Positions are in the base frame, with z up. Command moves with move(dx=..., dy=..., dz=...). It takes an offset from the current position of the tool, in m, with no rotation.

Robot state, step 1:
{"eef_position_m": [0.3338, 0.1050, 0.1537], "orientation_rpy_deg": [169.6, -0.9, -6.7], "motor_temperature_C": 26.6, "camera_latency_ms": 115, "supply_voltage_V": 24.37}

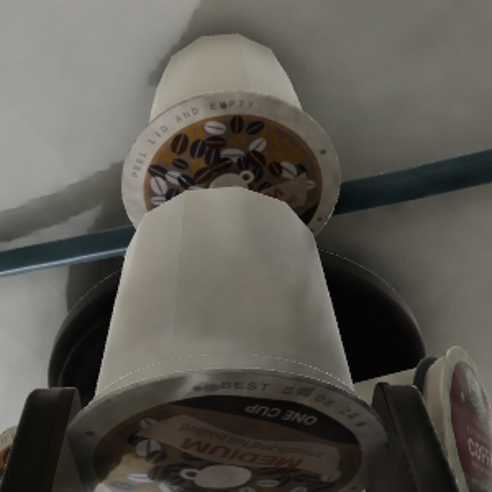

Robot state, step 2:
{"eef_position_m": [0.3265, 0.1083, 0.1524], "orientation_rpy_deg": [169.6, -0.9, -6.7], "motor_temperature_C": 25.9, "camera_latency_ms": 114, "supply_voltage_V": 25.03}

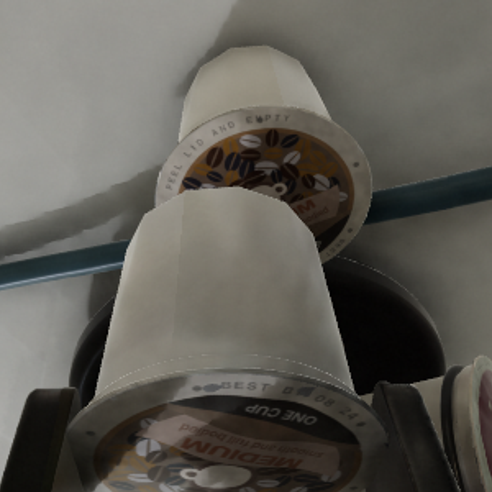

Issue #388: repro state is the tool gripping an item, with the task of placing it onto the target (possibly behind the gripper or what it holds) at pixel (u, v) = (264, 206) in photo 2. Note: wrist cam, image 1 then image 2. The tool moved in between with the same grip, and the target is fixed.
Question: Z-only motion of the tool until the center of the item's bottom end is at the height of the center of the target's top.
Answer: move(dx=0.0000, dy=0.0000, dz=-0.0244)
